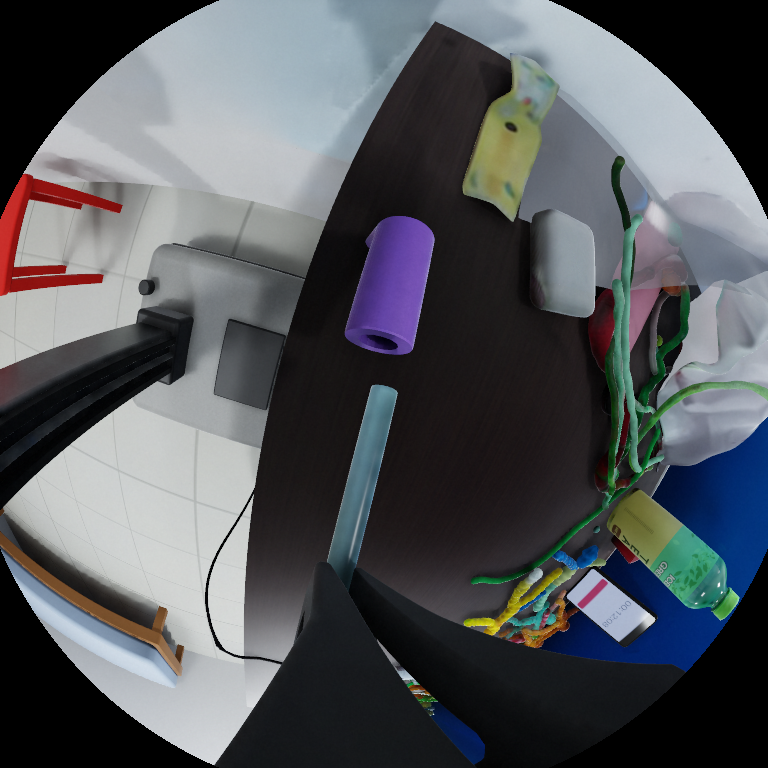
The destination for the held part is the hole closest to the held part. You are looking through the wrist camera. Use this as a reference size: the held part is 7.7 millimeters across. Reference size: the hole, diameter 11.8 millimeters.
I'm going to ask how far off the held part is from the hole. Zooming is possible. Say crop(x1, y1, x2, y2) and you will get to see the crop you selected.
crop(290, 290, 490, 490)
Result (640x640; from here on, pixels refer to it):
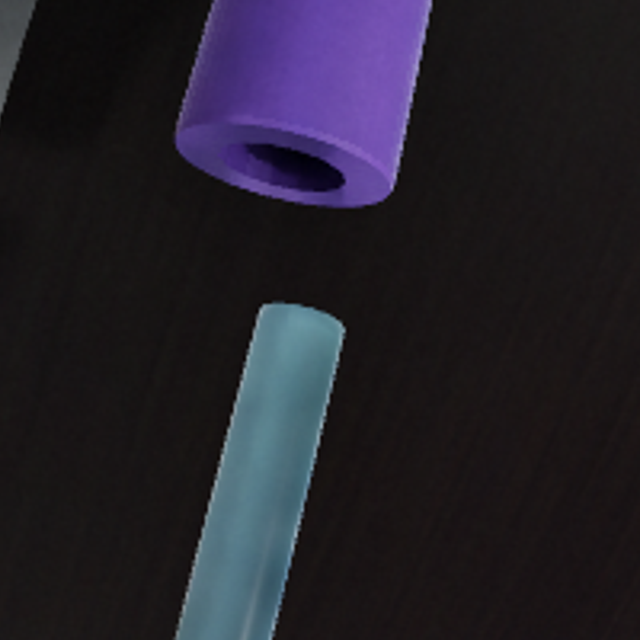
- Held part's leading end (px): (302, 320)
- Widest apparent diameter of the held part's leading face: 86 px
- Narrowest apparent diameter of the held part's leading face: 26 px

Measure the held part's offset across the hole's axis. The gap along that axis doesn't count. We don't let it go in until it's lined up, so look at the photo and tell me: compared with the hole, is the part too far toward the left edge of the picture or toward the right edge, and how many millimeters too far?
Toward the right edge, 4.8 mm

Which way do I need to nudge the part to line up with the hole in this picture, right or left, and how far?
Left, 4.8 mm

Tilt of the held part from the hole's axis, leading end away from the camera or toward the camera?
Away

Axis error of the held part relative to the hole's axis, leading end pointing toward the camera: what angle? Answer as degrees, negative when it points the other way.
-9
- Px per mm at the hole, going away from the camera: 3.4
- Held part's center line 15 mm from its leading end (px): (261, 484)
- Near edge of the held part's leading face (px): (306, 306)
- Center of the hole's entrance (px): (282, 168)
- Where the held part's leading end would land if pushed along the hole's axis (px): (332, 186)
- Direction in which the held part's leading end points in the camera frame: [0.23, -0.92, 0.33]
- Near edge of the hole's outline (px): (285, 147)
